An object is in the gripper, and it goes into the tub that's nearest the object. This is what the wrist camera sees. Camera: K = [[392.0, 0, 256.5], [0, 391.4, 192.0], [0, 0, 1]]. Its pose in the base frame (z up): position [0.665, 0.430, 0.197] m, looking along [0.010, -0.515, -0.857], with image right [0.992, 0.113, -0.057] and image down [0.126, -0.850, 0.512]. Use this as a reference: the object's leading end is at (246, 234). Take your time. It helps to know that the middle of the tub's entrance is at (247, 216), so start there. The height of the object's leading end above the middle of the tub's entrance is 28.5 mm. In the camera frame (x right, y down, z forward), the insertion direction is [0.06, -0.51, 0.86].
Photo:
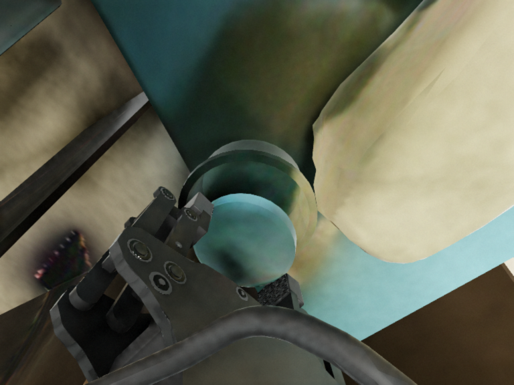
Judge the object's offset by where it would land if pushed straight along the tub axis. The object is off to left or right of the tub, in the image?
Right
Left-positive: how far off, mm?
-1 mm
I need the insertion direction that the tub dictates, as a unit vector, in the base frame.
[0.00, 0.00, -1.00]
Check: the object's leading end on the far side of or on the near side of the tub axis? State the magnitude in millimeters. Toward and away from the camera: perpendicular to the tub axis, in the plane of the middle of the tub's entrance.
Near side, 10 mm
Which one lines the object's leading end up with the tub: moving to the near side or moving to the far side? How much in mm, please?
Far side, 10 mm
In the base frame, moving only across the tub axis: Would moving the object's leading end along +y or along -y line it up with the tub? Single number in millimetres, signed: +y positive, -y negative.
-10
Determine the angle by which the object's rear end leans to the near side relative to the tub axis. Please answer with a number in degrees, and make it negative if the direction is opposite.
1
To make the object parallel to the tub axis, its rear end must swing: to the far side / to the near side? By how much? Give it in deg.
Far side, 1 degree
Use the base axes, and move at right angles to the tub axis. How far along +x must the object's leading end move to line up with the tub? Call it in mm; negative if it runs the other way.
-1
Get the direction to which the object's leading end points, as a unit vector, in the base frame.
[0.10, -0.02, -0.99]
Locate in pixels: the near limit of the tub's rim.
(254, 161)
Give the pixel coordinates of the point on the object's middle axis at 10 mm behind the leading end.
(242, 248)
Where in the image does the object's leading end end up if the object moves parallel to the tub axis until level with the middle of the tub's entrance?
(251, 200)
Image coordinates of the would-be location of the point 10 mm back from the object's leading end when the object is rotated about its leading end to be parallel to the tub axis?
(244, 249)
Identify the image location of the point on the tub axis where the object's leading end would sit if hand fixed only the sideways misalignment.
(242, 251)
